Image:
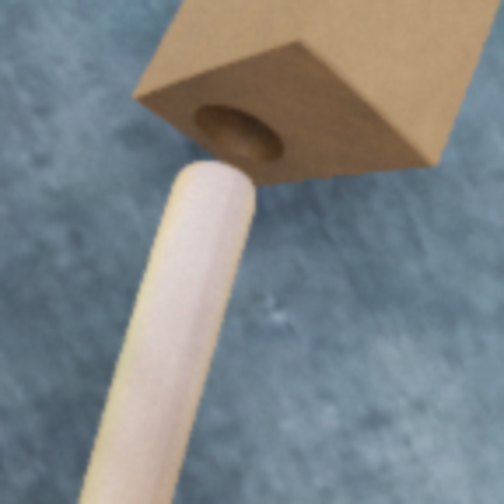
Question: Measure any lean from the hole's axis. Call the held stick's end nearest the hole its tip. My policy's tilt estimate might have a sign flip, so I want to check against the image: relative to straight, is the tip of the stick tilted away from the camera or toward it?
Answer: The tip is tilted away from the camera.
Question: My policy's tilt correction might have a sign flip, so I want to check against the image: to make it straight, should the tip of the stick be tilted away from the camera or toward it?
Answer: The tip should be tilted toward the camera.
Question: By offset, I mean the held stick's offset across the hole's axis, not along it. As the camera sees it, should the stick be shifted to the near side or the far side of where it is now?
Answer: the near side
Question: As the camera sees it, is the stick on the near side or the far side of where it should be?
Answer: the far side
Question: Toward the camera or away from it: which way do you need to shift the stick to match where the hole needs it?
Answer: Toward
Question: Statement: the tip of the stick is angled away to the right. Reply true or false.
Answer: false
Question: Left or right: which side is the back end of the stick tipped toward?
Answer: Right
